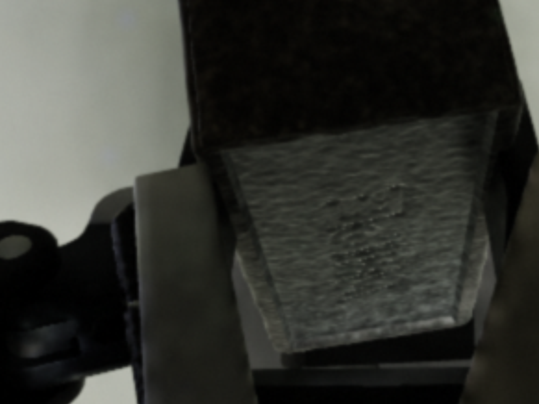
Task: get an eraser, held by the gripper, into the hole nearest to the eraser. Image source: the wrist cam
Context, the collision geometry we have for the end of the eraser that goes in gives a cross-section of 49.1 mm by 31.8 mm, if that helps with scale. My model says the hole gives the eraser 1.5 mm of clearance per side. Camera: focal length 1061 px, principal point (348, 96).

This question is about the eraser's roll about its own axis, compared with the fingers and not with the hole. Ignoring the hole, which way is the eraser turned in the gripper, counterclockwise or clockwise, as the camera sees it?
It's turned counterclockwise in the gripper.

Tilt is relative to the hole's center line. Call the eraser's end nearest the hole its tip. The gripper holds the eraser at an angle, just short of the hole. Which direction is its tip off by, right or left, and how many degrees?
Left, 9 degrees

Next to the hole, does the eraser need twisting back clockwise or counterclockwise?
clockwise

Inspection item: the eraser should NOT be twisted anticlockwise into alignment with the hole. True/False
True

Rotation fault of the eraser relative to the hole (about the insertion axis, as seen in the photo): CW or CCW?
CCW
